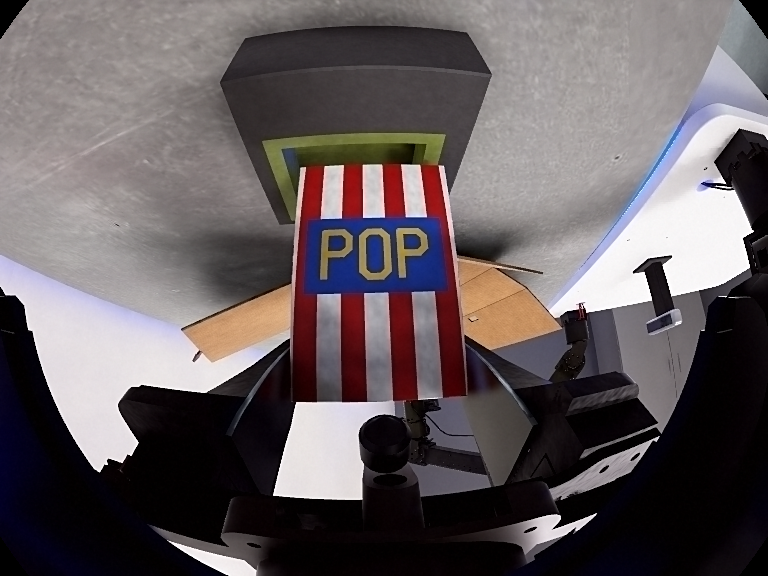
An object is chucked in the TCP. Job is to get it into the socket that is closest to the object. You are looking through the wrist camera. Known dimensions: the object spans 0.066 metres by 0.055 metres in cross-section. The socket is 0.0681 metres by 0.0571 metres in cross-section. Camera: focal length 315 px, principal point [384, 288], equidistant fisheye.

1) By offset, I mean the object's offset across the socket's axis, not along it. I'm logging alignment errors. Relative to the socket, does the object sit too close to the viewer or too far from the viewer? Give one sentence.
It sits too far from the viewer.

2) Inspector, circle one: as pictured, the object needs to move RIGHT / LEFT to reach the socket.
Left
